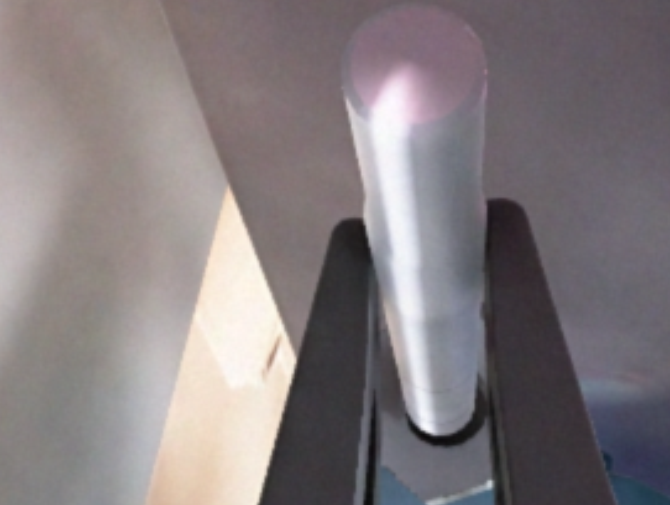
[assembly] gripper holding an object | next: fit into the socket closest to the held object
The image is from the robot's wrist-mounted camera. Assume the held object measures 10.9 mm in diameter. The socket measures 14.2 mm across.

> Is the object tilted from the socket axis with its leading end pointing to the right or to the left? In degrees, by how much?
left, 1°

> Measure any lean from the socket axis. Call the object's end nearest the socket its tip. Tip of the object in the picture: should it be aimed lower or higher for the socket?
higher
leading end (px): [440, 400]
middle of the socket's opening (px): [443, 401]
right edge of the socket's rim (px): [489, 400]
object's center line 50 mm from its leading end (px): [434, 336]
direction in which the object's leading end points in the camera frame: [0.12, 0.36, 0.92]
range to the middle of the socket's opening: 22.8 cm

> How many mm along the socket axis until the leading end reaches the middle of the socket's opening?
Hard to tell from nearly end-on: probably 0 to 18 mm. A look from the side would settle it.
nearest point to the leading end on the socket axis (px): [443, 399]
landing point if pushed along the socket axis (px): [440, 401]
